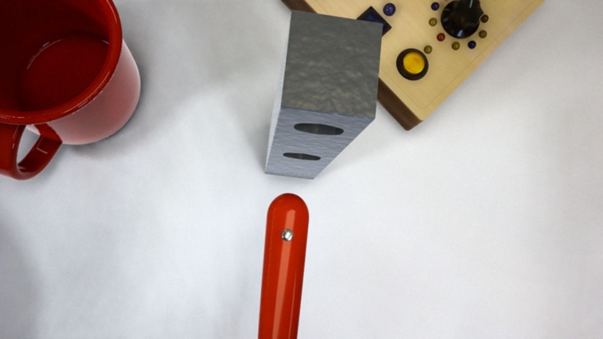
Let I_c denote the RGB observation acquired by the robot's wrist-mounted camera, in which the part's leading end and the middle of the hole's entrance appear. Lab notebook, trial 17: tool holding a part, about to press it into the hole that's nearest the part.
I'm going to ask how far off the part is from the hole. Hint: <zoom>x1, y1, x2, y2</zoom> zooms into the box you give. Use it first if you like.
<zoom>150, 69, 420, 339</zoom>
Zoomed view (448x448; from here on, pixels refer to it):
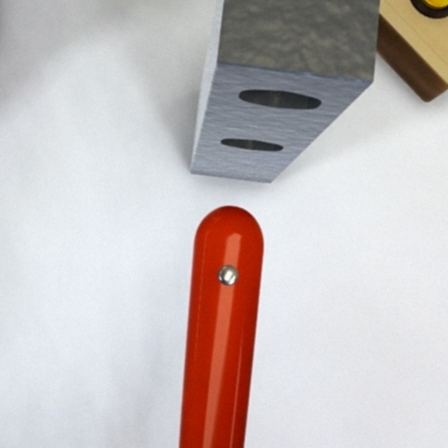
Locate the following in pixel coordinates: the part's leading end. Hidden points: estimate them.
(232,205)
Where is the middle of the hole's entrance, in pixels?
(279,99)
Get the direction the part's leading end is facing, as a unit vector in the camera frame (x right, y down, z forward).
[0.08, -0.98, 0.17]
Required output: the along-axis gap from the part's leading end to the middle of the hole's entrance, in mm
26.2 mm
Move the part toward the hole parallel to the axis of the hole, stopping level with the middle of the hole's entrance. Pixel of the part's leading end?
(243,104)
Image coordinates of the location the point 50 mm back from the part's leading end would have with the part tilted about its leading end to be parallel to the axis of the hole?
(209,411)
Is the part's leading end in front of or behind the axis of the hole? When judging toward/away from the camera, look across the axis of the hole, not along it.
behind
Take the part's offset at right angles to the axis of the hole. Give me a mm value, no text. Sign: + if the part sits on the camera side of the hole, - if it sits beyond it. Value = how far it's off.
-8.9
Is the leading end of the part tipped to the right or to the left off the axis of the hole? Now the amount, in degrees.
left, 1 degree
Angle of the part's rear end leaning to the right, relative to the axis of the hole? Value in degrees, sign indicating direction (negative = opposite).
+1
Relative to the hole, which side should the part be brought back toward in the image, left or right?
Right
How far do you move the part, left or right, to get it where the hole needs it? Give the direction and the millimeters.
9.1 mm right
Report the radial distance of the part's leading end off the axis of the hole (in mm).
12.7 mm
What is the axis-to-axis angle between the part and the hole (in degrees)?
1 degree
